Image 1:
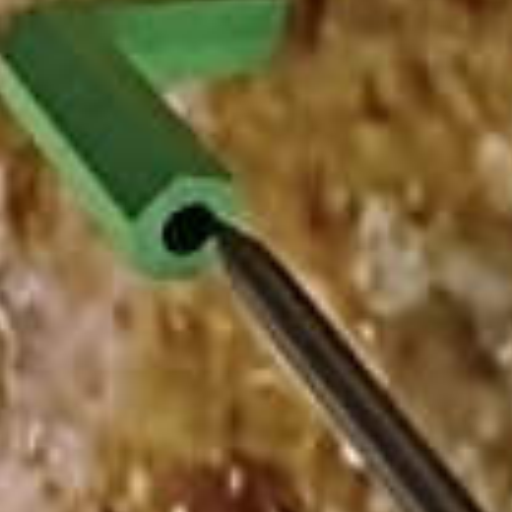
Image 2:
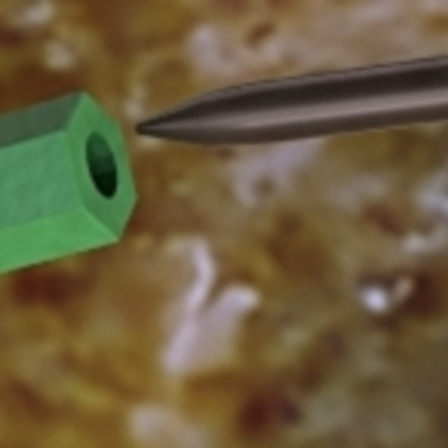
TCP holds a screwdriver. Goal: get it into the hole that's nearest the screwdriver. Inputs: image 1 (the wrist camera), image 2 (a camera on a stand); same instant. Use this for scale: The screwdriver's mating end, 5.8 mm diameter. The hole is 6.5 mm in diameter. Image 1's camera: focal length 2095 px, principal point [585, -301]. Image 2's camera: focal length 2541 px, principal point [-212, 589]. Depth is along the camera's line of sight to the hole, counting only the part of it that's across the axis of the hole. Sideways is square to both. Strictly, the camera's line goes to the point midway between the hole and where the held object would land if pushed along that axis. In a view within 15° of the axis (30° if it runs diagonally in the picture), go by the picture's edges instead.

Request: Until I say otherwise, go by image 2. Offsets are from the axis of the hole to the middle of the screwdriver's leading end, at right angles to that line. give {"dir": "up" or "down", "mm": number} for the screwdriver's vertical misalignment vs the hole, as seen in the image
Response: {"dir": "up", "mm": 2.3}
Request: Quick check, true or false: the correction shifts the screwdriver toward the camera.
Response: True
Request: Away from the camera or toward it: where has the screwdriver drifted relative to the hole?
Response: Away from it
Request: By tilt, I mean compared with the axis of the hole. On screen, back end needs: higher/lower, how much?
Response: Higher, 8°
